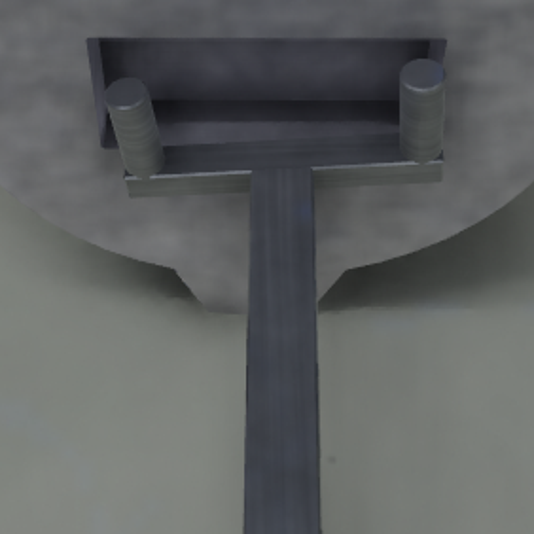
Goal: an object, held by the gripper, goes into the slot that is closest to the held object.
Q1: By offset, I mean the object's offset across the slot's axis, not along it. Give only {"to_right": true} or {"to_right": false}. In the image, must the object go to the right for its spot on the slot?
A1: {"to_right": false}
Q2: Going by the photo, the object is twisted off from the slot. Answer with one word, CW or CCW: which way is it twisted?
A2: CCW
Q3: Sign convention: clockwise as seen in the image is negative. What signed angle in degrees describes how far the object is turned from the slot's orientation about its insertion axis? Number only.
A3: 6
